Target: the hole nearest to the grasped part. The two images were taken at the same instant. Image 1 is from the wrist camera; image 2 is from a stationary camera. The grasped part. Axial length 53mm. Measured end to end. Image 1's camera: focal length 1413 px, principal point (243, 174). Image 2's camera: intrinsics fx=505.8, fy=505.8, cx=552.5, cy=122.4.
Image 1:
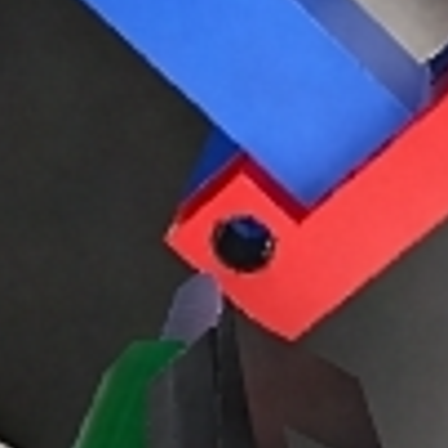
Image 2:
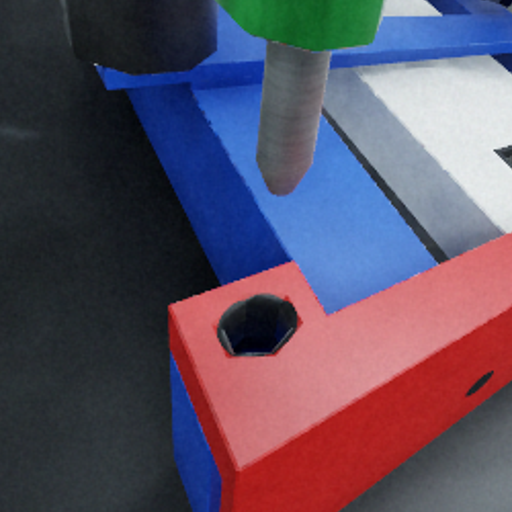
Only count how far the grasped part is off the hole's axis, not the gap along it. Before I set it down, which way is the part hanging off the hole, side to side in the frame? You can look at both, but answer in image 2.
Right
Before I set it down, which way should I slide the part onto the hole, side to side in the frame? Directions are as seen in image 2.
Left
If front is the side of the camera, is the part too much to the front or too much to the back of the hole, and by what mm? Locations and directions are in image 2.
Too much to the back, 5.7 mm.
